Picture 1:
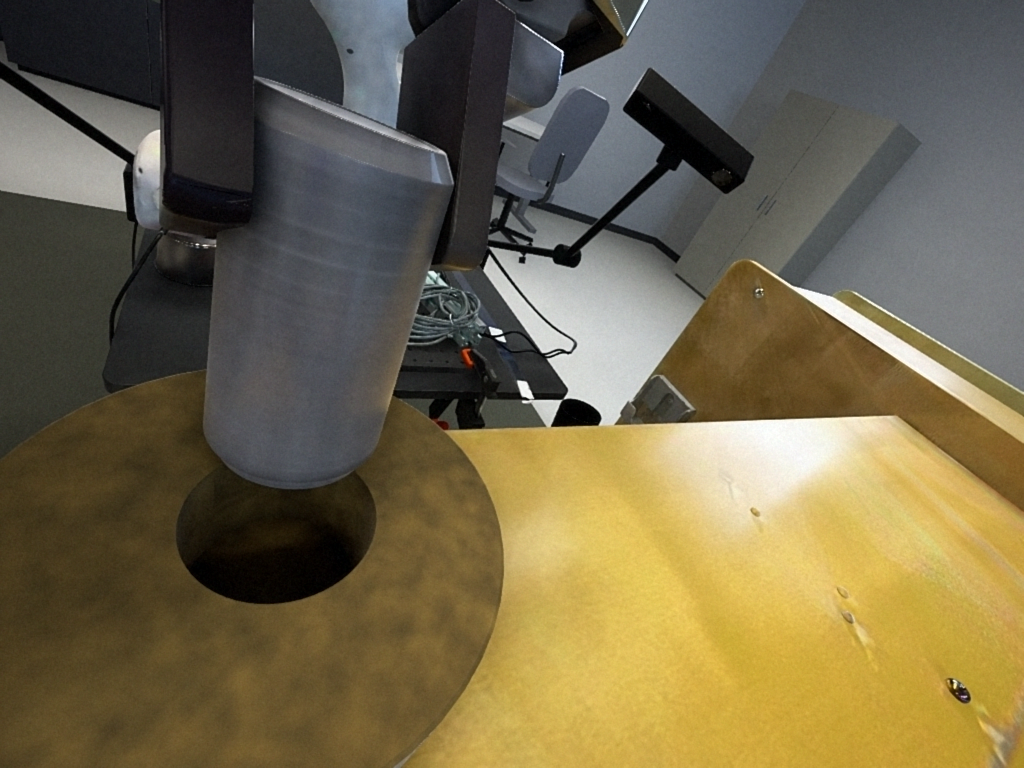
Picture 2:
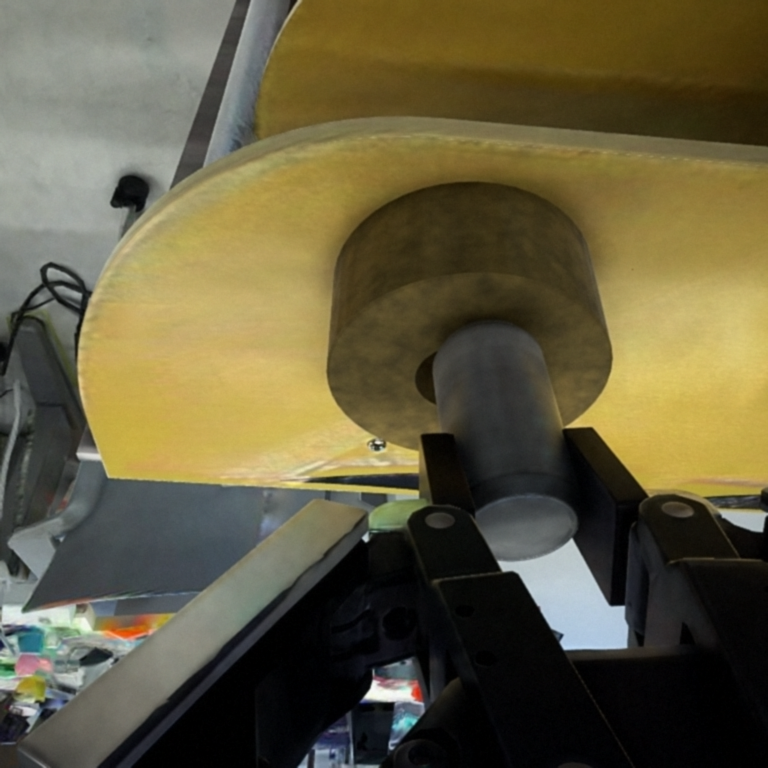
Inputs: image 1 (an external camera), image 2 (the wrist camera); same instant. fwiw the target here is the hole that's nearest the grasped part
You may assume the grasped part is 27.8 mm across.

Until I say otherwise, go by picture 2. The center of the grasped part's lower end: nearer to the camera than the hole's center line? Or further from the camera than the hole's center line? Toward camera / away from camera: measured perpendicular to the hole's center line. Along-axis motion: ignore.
nearer
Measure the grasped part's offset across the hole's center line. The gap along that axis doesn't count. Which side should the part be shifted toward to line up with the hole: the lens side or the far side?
the far side
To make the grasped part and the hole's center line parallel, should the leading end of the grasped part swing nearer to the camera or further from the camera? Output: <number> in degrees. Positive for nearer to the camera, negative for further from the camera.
+7.1
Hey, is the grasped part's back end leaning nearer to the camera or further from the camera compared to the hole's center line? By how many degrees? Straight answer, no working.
nearer, 7.1°
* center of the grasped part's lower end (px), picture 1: (295, 441)
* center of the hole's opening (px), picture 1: (286, 515)
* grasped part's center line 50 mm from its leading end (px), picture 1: (351, 148)
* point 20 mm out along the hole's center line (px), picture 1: (302, 430)
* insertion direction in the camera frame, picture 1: [-0.38, 0.75, 0.55]
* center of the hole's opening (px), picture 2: (467, 378)
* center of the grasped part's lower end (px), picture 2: (485, 355)
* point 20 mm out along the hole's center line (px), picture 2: (472, 439)
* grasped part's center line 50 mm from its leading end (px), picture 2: (517, 514)
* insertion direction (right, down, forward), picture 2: [0.01, -0.78, 0.63]
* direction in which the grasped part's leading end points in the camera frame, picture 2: [-0.04, -0.69, 0.72]
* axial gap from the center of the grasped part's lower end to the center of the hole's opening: 2.9 mm
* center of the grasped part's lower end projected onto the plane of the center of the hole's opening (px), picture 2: (484, 347)
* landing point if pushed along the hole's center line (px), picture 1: (293, 452)
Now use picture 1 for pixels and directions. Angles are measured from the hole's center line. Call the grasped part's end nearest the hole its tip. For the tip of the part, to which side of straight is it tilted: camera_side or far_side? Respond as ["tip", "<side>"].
["tip", "camera_side"]
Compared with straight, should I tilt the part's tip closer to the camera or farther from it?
Farther from the camera.
